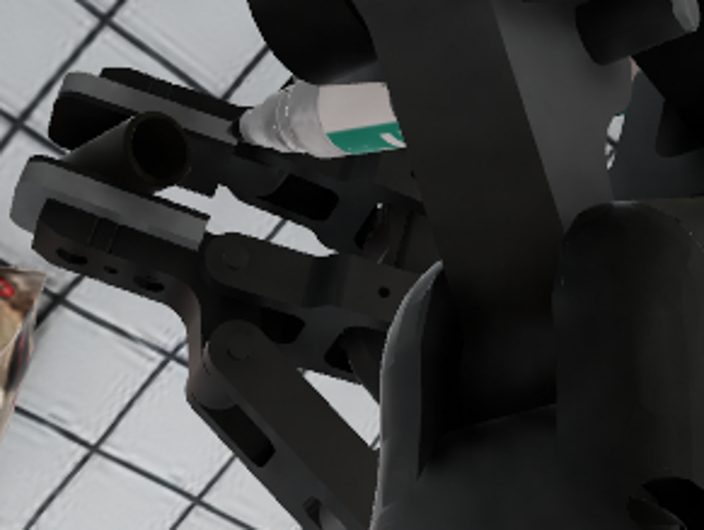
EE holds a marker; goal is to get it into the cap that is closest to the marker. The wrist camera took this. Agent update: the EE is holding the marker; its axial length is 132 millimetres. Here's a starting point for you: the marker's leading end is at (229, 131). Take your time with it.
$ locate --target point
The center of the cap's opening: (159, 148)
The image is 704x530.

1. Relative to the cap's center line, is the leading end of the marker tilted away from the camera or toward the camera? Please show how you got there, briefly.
If it were straight, the marker would be seen about 41° from end-on
It's seen about 36° from end-on
Its rear end leans 41 - 36 = 5° toward the camera, so its leading end points away from the camera
Answer: away

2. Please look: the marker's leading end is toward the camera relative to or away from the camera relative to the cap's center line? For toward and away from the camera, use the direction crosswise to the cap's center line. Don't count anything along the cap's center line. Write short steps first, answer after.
Leading end at (229, 131), cap at (159, 148)
Gap along the axis ≈ 18.2 mm
Pushed straight in, it lands at (174, 156)
Its miss has a component of 9.3 px away from the camera
Scale that way ≈ 3.98 px/mm
Offset = 9.3 / 3.98 = 2.3 mm
Answer: away

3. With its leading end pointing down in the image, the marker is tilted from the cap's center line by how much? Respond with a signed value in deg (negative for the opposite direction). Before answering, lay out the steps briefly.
Leading end at (229, 131)
30 mm back along its center line: (327, 113)
If it were straight, that would be at (329, 84)
The difference has a component of 24.9 px down in the image
At about 5.59 px/mm, that's 24.9 / 5.59 = 4.5 mm
Its rear end leans asin(4.5 / 30) = 9° that way, so its leading end points up in the image
Answer: -9

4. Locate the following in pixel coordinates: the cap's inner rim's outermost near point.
(135, 159)

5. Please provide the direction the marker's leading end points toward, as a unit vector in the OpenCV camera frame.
[-0.71, 0.11, 0.70]

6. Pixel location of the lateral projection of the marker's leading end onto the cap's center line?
(214, 122)
